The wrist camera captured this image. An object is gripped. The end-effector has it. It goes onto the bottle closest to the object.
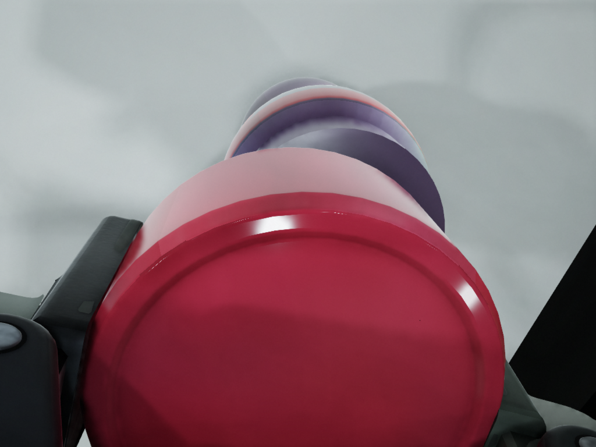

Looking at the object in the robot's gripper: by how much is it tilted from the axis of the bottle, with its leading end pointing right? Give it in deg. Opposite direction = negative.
-1
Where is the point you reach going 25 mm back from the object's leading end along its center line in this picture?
(296, 395)
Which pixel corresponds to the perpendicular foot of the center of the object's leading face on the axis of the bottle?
(351, 280)
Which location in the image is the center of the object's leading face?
(285, 303)
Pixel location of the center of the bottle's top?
(337, 236)
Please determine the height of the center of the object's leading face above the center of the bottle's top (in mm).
23.1 mm
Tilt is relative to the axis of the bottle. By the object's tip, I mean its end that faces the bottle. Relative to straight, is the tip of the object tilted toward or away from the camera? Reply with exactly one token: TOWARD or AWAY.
TOWARD
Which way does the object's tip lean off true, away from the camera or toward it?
Toward
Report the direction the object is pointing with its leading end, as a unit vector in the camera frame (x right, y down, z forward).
[-0.07, -0.33, 0.94]
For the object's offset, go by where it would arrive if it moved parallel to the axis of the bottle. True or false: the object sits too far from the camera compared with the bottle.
True
